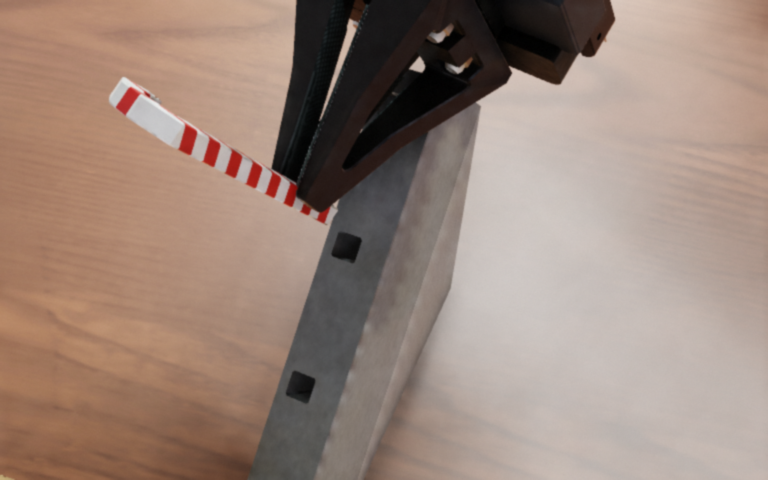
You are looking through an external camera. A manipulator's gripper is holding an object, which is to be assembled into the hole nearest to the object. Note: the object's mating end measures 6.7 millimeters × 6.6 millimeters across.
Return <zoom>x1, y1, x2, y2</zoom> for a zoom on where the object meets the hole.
<zoom>270, 160, 400, 290</zoom>
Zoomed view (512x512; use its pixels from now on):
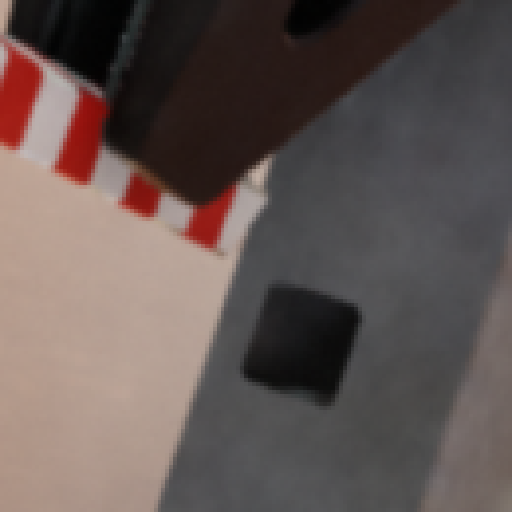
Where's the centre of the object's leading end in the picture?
x=222, y=207
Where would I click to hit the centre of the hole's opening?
x=301, y=343
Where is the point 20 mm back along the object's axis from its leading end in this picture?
x=110, y=147
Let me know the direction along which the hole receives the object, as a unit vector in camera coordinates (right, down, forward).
[0.35, 0.08, 0.93]
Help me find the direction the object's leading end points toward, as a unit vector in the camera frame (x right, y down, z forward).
[0.39, 0.21, 0.90]
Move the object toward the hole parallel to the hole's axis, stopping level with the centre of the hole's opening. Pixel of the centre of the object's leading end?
x=332, y=237
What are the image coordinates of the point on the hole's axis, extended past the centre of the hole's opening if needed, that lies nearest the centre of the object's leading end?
x=190, y=320
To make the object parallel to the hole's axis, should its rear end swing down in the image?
yes
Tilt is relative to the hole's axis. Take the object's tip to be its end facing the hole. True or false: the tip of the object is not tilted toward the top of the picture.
True
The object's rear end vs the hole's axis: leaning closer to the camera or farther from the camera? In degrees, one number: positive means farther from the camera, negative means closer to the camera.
4
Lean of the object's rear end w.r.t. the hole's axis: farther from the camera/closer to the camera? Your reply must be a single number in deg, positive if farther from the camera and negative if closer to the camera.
4
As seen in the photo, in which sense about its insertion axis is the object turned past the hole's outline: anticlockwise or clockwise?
clockwise
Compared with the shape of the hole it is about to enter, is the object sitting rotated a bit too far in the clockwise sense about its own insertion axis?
Yes
